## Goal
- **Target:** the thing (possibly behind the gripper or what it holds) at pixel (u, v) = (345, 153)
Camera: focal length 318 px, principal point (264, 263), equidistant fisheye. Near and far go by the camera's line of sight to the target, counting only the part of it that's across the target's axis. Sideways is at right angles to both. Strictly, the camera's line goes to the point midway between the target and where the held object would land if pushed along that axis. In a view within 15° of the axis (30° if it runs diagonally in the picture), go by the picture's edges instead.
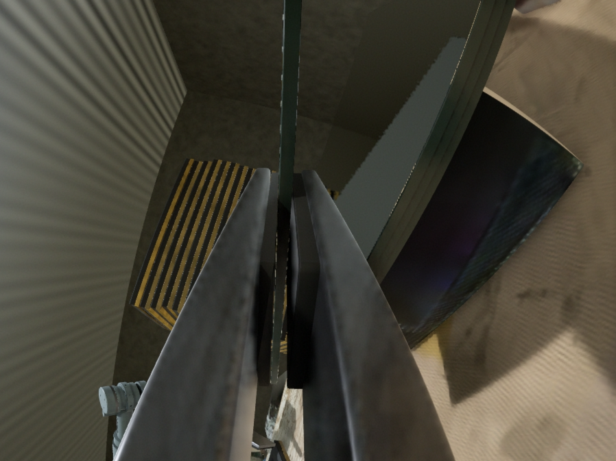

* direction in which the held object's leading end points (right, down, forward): [1.00, 0.04, -0.04]
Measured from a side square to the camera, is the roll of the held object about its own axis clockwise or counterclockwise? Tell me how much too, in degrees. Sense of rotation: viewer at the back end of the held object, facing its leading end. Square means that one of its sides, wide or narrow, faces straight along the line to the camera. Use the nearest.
clockwise, 22 deg
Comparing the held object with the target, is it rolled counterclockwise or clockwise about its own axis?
clockwise
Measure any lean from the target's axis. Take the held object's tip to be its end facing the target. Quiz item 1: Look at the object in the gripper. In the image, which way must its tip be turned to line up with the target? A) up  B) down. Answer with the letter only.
B
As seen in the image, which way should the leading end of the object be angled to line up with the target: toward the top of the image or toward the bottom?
bottom
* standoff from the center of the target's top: 30 mm
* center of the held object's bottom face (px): (286, 136)
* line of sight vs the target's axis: 79 deg
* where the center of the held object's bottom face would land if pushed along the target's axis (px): (348, 154)
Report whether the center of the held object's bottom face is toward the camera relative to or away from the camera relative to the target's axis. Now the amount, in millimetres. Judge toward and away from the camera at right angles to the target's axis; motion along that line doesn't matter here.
Can't tell exactly from this view: probably between 15 mm toward and 4 mm toward. A closer look or another angle would help.
